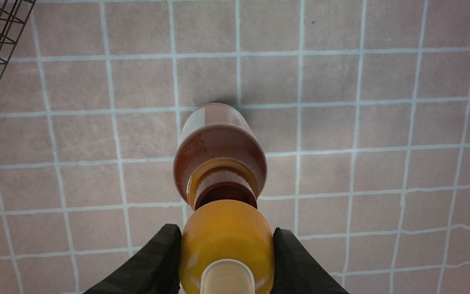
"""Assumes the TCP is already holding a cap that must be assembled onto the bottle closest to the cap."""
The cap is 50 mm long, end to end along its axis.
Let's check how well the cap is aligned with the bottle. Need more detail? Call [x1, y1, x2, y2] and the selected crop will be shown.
[150, 120, 310, 280]
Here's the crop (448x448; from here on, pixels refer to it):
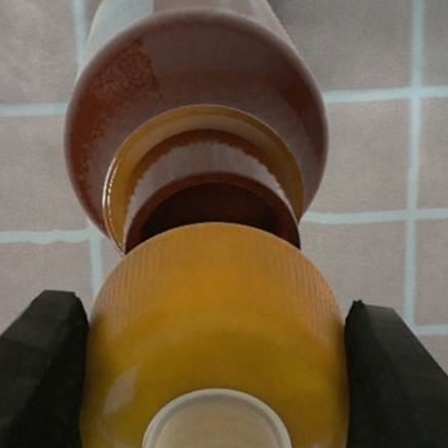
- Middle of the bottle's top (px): [213, 254]
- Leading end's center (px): [216, 337]
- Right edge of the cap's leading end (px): [343, 324]
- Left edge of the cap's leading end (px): [90, 349]
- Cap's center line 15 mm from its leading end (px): [214, 410]
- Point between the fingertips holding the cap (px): [215, 362]
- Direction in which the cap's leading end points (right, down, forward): [0.00, -0.27, 0.96]
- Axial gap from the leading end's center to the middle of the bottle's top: 12.6 mm
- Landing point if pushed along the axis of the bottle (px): [210, 289]
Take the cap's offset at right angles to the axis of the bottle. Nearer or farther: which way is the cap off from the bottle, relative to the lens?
Farther
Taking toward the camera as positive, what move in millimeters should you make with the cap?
5.2 mm
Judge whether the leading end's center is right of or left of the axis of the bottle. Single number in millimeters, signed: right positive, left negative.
-1.0
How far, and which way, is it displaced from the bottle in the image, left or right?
1.0 mm left
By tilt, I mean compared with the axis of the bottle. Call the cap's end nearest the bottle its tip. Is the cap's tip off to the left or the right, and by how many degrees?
The right, 5°
